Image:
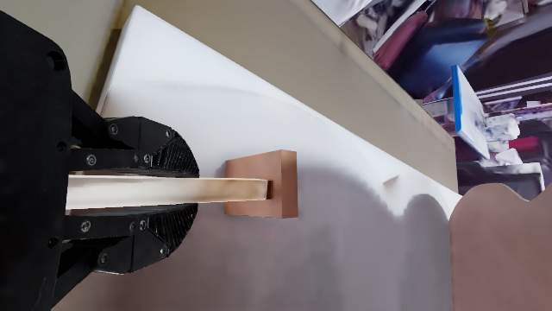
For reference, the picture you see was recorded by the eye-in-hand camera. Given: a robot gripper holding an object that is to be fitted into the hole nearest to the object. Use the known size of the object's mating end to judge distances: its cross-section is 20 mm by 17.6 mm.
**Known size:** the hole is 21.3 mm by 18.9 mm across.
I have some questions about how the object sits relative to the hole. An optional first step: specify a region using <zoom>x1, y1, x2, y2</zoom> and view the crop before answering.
<zoom>170, 110, 290, 230</zoom>
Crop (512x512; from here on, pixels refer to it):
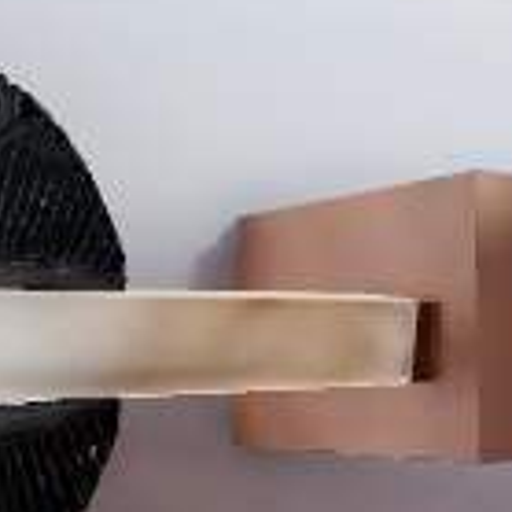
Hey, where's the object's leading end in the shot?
(389, 337)
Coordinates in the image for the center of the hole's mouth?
(408, 339)
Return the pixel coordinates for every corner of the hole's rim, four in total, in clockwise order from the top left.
(377, 299), (440, 293), (441, 383), (377, 383)
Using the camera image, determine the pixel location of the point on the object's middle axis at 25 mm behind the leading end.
(291, 337)
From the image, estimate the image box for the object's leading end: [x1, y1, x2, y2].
[360, 293, 420, 384]
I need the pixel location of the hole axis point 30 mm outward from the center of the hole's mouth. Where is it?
(294, 338)
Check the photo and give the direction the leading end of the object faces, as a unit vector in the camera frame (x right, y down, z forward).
[0.76, 0.08, 0.65]
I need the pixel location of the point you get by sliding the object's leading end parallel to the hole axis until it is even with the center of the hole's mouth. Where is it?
(401, 337)
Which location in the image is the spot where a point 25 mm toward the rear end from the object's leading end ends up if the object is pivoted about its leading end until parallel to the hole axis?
(294, 336)
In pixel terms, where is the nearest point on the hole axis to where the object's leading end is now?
(396, 339)
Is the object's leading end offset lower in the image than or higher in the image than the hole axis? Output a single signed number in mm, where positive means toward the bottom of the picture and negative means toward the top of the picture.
0
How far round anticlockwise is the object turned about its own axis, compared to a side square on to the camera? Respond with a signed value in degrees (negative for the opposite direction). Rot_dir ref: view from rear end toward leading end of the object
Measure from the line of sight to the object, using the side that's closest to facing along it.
-6
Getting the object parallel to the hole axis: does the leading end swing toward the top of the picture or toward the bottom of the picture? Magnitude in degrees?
1° down
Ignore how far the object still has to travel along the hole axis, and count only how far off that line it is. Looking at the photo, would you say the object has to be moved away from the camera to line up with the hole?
No
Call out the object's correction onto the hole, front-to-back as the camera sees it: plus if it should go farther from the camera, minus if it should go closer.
-2 mm
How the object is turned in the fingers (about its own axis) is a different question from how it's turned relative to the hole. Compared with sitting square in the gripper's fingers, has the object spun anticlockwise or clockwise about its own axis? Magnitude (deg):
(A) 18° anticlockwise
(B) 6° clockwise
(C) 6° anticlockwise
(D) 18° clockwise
B
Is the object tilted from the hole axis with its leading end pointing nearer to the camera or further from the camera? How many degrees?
2° nearer
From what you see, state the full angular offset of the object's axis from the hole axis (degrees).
2
